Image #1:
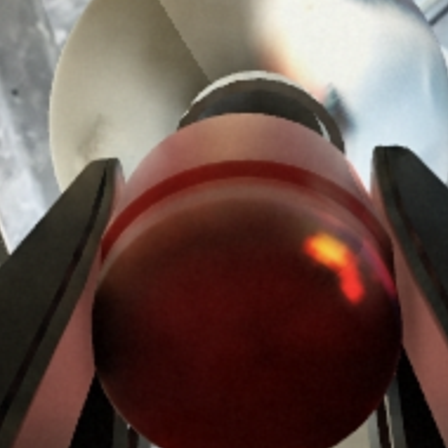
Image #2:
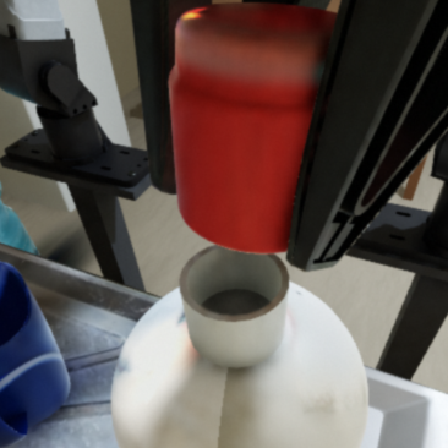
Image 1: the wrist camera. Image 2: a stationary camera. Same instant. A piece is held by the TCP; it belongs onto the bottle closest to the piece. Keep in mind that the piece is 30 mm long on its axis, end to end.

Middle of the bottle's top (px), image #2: [234, 277]
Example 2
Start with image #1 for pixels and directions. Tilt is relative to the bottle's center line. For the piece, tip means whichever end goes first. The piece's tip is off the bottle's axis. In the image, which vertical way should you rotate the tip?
Down
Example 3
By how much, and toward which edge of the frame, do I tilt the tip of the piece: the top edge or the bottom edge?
6° toward the bottom edge
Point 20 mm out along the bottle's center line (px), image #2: [229, 195]
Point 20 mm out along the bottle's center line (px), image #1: [260, 196]
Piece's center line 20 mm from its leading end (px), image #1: [246, 305]
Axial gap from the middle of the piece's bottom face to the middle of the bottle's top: 15.0 mm
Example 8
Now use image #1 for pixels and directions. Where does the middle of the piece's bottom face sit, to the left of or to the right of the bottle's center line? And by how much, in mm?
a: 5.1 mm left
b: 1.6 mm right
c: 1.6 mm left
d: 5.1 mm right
c
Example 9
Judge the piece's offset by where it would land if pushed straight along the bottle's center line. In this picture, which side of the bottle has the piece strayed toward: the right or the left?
It has strayed toward the left.
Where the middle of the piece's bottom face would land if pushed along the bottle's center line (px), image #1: [244, 206]
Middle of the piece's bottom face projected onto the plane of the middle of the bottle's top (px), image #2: [257, 268]
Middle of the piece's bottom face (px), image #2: [257, 209]
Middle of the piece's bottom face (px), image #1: [245, 233]
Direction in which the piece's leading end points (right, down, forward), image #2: [-0.05, 0.73, 0.69]
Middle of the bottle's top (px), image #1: [257, 166]
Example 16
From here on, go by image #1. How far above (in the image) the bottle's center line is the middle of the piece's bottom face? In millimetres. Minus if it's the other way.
-5.2
